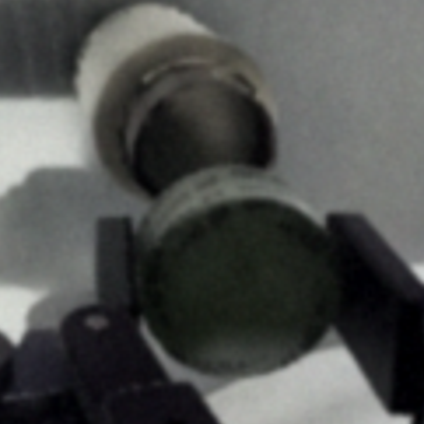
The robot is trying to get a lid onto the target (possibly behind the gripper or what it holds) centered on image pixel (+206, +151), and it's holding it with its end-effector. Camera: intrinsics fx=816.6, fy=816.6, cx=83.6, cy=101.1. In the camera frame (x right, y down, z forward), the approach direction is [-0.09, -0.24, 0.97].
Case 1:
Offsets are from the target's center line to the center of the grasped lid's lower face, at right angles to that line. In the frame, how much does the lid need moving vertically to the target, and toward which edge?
15 mm, toward the top edge

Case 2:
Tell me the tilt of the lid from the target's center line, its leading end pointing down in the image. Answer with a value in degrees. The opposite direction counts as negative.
-4

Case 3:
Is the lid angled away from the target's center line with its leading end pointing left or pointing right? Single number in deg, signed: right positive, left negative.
4

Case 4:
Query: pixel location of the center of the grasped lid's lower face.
(227, 255)

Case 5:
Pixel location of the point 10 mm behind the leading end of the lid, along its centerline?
(237, 280)

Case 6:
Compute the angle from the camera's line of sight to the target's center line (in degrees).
22

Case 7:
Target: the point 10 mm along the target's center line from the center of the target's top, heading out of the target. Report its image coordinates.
(217, 165)

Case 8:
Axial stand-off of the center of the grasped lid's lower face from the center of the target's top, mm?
22 mm

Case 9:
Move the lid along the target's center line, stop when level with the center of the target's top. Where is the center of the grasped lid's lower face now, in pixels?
(202, 214)
